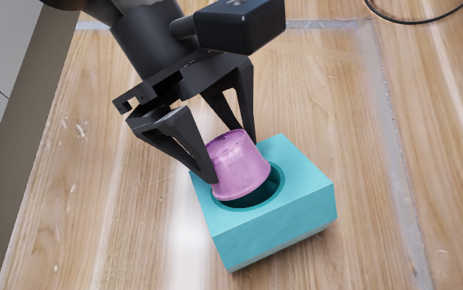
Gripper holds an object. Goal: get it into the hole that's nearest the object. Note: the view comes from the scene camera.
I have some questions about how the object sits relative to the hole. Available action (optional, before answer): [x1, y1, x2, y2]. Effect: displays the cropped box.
[150, 110, 300, 260]
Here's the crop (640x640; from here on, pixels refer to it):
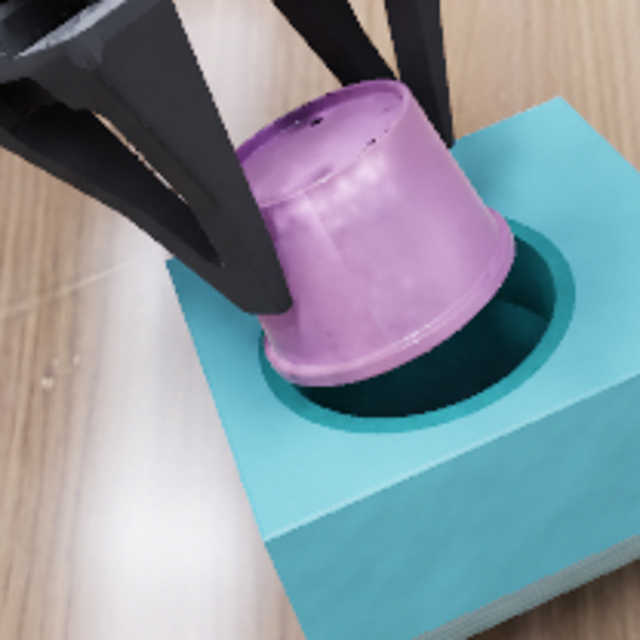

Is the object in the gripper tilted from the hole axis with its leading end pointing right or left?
Right

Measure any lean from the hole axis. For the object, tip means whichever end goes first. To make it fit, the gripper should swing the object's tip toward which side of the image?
Left

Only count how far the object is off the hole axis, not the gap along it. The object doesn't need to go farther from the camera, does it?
Yes, it does.

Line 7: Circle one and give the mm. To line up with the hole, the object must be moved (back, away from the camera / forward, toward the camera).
Back, away from the camera, 5 mm

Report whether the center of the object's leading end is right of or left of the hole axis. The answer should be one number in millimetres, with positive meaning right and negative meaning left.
-4

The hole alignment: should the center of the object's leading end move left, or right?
Right

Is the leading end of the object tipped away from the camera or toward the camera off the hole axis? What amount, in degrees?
11.3° toward

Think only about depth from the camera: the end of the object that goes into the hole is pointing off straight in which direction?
Toward the camera
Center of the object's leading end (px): (390, 295)
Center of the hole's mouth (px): (413, 312)
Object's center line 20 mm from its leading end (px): (349, 222)
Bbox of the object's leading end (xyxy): [270, 214, 515, 387]
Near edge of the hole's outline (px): (445, 408)
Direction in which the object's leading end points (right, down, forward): [0.46, 0.82, 0.34]
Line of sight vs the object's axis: 63.7°
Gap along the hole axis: 11 mm
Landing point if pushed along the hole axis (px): (402, 331)
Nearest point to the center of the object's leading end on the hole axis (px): (402, 277)
